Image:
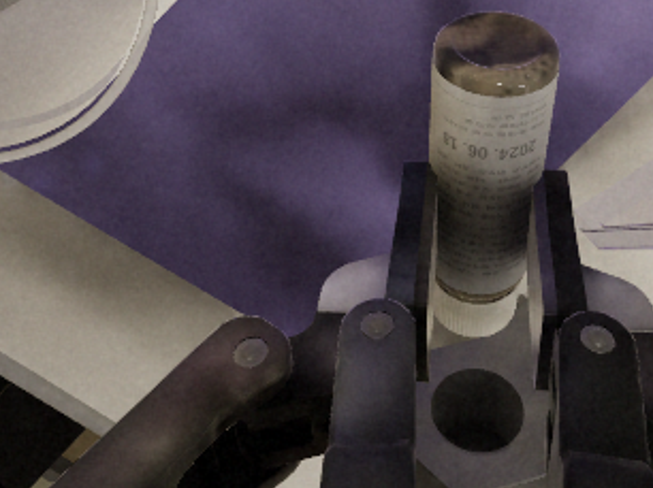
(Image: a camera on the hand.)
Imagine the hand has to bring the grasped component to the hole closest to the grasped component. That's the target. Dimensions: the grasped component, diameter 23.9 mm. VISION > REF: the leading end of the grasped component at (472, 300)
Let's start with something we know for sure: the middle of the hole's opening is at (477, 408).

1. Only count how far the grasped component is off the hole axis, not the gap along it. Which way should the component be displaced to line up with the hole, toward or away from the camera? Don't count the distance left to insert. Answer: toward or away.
toward

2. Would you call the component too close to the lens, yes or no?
No

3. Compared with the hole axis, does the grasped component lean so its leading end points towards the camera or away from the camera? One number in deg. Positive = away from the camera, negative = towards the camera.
+7.1

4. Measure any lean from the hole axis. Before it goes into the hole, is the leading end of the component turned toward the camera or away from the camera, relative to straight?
away

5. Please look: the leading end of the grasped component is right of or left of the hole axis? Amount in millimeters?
3.6 mm left

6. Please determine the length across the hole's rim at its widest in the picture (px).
94

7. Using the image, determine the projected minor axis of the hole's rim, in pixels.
82

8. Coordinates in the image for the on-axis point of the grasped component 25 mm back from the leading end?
(479, 232)

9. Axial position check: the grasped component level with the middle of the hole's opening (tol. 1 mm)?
no

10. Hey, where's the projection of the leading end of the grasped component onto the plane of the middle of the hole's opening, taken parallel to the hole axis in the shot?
(464, 399)
